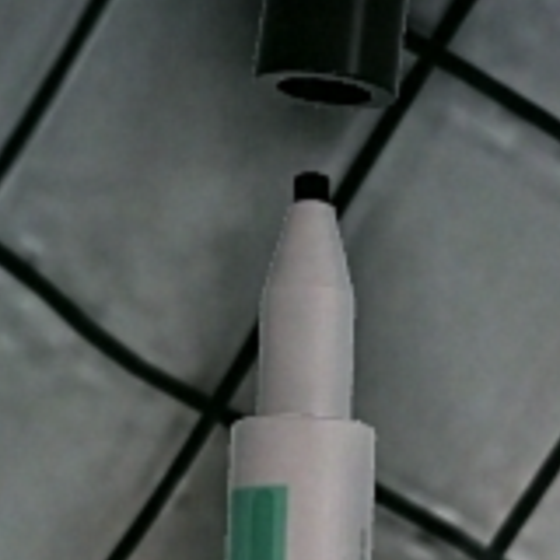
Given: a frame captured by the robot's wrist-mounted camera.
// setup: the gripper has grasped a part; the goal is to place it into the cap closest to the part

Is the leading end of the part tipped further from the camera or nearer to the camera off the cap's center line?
further
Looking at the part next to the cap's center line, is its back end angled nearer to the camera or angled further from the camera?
nearer
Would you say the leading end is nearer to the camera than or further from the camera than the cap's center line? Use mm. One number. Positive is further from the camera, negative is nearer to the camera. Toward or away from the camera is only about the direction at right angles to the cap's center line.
-1.9
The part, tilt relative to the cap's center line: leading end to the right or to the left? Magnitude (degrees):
left, 5°
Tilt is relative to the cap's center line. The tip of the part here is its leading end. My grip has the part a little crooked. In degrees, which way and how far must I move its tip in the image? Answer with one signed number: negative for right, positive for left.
-5°
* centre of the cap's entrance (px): [324, 91]
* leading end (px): [312, 178]
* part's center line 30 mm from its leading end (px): [302, 454]
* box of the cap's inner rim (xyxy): [277, 78, 371, 104]
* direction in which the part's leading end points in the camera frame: [0.04, -1.00, 0.06]
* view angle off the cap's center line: 77°
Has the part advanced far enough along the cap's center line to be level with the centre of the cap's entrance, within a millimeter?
no
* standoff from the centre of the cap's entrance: 9.6 mm
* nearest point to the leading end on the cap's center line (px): [313, 182]
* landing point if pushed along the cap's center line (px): [323, 87]
